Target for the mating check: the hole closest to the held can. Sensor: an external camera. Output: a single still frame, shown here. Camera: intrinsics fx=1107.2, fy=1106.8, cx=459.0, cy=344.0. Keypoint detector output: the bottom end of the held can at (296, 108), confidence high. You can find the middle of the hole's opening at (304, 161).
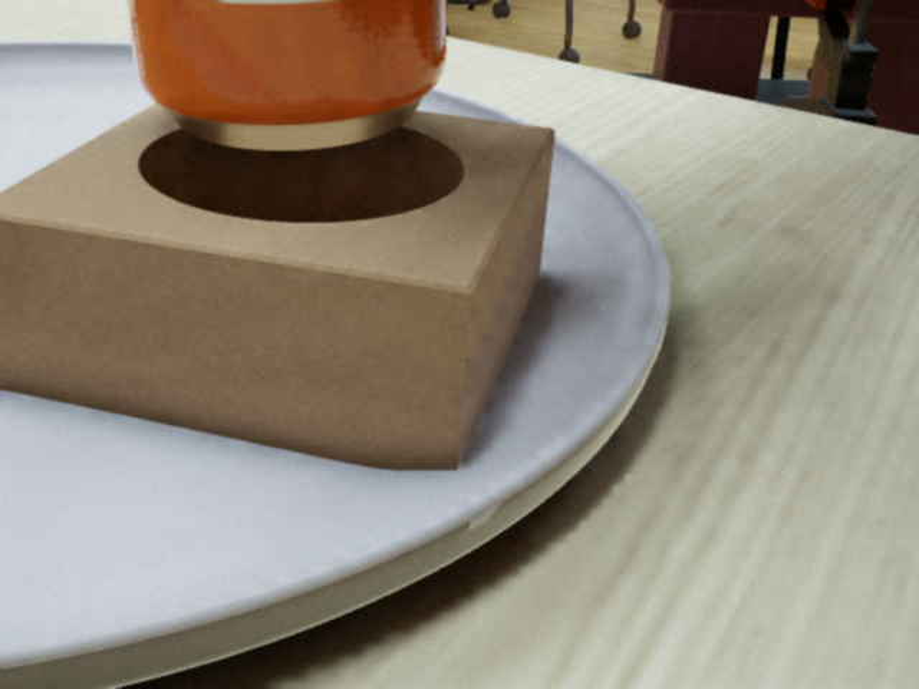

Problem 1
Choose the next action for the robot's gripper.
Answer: Swing the held can's upper end 3.7° to the right and 2.4° away from the viewer, pivoting on its lower end. Move the held can 1.4 mm to the right and 16.5 mm toward the viewer. Then push it straight in.

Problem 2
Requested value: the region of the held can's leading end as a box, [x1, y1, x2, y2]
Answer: [171, 70, 419, 154]

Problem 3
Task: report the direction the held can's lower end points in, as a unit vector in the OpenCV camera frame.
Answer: [-0.01, 0.85, 0.52]

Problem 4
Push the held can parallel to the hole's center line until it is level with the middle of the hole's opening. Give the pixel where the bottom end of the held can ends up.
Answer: (296, 132)
